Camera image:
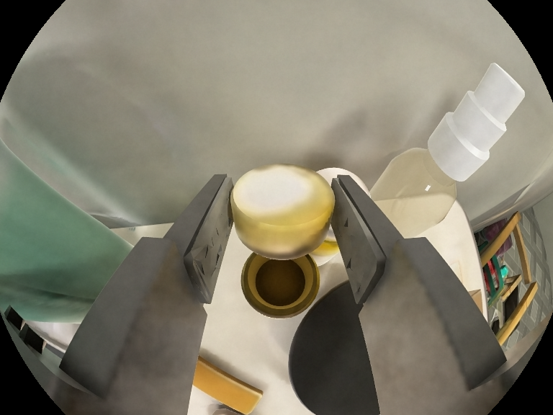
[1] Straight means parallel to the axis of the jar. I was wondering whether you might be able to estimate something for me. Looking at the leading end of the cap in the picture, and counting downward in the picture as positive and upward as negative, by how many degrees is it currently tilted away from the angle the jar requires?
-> +22°

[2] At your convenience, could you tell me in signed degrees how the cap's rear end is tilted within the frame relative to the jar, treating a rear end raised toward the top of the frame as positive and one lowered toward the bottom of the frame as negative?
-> +22°

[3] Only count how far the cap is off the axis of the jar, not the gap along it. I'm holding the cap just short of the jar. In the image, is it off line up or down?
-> up
